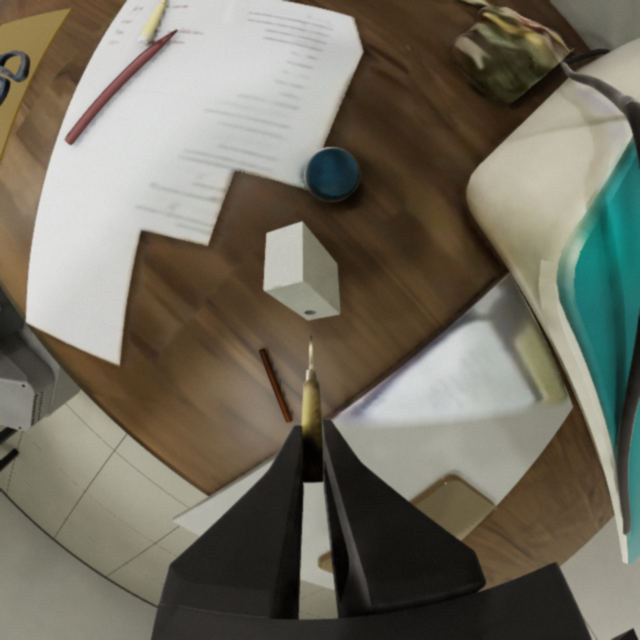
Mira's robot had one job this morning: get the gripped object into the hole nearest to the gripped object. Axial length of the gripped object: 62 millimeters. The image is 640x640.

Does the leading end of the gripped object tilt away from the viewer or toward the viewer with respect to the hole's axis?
away
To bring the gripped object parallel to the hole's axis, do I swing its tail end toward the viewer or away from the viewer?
away
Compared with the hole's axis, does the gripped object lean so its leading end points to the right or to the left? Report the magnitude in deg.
right, 0.5°
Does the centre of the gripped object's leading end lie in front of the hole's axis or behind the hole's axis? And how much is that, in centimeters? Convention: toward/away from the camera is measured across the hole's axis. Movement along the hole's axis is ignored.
in front, 0.69 cm
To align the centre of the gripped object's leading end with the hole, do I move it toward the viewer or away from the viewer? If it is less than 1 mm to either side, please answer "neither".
away
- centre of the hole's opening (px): x=310, y=312
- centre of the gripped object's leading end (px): x=310, y=335
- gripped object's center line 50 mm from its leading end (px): x=313, y=452
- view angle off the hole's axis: 68.4°
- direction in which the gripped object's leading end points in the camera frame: [-0.03, -0.85, 0.52]
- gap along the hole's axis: 1.32 cm
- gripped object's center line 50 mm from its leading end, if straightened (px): x=314, y=453
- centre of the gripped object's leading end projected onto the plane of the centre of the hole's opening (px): x=310, y=307
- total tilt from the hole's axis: 11.1°
